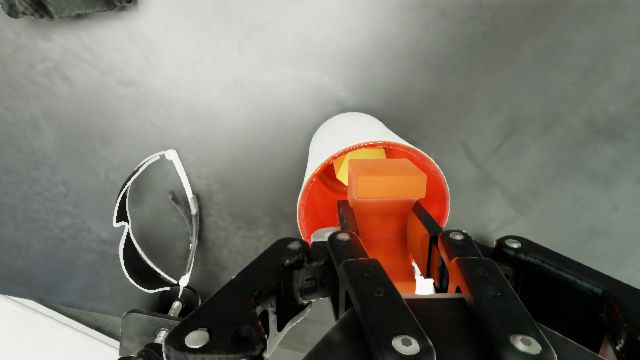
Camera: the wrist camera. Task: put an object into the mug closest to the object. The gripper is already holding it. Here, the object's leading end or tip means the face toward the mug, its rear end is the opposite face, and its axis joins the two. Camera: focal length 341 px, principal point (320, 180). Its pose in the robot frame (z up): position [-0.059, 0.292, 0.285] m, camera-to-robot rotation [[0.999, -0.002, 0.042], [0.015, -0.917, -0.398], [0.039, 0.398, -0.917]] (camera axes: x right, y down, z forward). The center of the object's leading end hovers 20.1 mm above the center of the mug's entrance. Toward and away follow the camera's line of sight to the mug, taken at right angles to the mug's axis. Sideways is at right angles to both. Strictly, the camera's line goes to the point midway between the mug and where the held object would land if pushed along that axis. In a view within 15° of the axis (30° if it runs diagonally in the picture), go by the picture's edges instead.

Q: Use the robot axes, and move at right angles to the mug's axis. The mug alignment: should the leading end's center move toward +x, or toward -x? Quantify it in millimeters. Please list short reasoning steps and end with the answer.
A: Move to the right ≈ -0.4 mm, along [0.92, 0.38, 0.00]
Move further from the camera ≈ 11.6 mm, along [0.38, -0.92, 0.00]
x: -0.4 × 0.92 + 11.6 × 0.38 = 4.0 mm
Final answer: +x, 4.0 mm
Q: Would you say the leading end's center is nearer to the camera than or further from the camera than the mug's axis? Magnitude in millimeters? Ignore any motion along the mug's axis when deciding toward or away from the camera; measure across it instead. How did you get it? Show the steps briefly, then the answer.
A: Leading end at (375, 215), mug at (374, 214)
Gap along the axis ≈ 20.1 mm
Pushed straight in, it lands at (368, 198)
Its miss has a component of 17.6 px nearer to the camera
Scale that way ≈ 1.51 px/mm
Offset = 17.6 / 1.51 = 11.7 mm
Final answer: nearer, 11.7 mm
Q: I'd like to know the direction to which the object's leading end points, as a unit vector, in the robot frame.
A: [0.01, -0.11, -0.99]
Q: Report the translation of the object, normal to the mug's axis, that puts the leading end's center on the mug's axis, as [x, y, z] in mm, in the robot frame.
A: [4.1, -10.9, 0.0]
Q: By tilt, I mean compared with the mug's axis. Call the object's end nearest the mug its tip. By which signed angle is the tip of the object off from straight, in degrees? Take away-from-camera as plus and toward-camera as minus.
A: +6°
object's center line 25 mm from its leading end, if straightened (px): (385, 242)
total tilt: 7°
